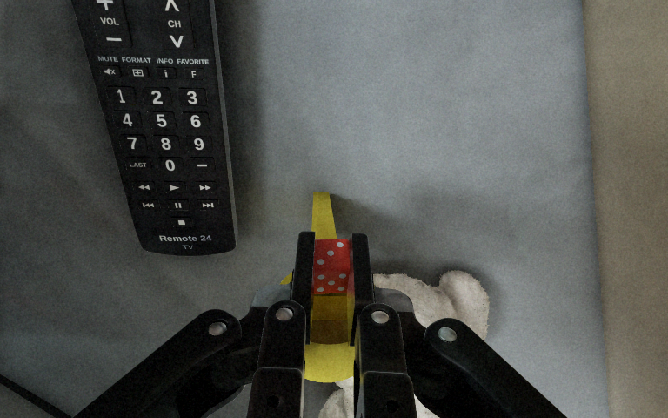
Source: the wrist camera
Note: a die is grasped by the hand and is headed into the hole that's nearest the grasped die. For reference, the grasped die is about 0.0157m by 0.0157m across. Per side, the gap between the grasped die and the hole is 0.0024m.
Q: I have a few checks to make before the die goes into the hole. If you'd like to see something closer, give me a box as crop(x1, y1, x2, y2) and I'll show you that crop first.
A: crop(280, 240, 390, 350)
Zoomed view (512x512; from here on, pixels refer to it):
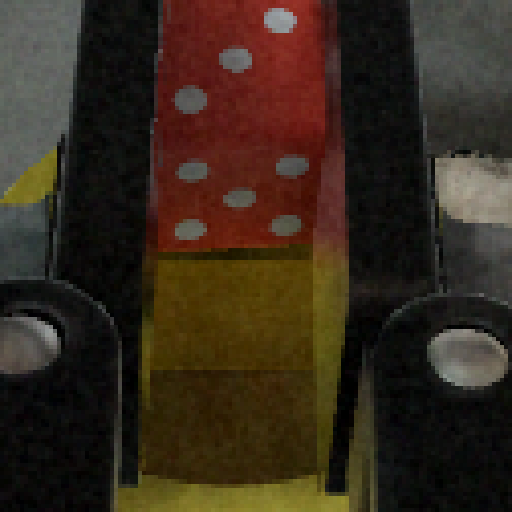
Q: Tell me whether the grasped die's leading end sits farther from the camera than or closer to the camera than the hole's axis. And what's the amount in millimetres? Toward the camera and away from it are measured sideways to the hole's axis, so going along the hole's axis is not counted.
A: farther, 2.3 mm
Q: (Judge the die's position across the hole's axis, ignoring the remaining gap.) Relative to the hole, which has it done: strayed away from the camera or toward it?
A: away
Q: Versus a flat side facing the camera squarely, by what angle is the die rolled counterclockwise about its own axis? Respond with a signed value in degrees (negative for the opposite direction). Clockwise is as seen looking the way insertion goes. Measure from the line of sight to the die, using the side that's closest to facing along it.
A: 8
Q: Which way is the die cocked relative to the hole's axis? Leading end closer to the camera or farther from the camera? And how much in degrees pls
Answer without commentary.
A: farther, 8°
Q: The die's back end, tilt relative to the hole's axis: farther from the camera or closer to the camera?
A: closer
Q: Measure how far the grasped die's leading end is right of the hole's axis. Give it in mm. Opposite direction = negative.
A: -0.2
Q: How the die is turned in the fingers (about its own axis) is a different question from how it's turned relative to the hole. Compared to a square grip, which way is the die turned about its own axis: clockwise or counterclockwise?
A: counterclockwise
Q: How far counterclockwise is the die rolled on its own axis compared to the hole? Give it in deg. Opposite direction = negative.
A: 2
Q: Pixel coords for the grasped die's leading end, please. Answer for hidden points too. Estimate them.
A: (228, 178)
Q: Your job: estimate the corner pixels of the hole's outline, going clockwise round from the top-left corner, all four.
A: (106, 190), (330, 188), (353, 367), (106, 371)
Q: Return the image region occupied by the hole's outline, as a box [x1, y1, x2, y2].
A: [106, 188, 353, 371]
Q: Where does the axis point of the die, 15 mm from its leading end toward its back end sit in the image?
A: (235, 64)
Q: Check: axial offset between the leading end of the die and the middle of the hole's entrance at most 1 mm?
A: no
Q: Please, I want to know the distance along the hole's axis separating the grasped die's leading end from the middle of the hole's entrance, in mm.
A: 9.4 mm
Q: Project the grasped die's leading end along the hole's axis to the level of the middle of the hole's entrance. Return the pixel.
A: (223, 254)
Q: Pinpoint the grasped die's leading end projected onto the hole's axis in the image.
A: (228, 198)
